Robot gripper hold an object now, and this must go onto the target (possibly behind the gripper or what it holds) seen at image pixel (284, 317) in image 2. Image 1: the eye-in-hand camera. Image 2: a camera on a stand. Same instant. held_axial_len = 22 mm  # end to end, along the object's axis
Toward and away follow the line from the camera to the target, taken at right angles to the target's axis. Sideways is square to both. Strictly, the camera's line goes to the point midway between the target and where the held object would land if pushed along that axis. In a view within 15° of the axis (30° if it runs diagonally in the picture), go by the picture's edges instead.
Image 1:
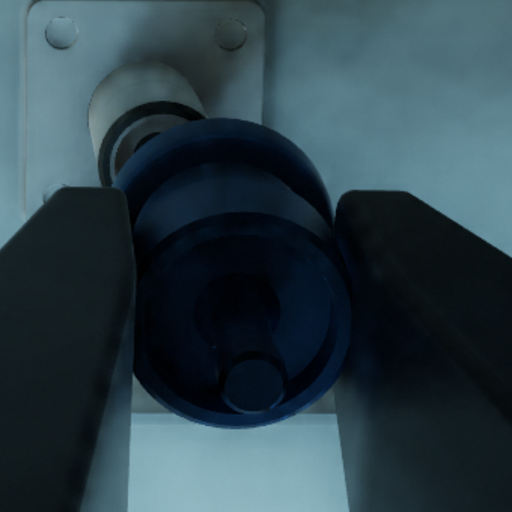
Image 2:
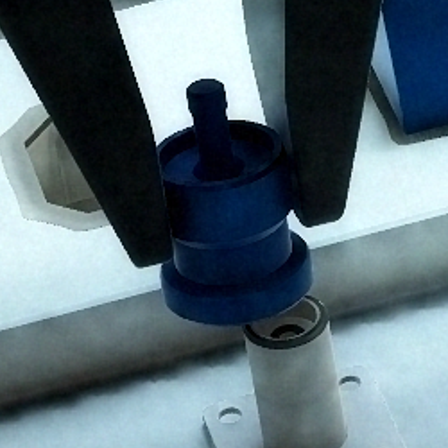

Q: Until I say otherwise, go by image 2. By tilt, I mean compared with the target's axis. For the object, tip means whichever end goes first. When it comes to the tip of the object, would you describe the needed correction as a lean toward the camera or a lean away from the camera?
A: Away

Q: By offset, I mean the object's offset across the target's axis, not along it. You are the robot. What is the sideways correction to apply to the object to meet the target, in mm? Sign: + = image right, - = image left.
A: +3.8 mm

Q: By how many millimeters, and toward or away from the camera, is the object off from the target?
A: 2.7 mm away from the camera.

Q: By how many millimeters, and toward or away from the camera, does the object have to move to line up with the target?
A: 2.7 mm toward the camera.
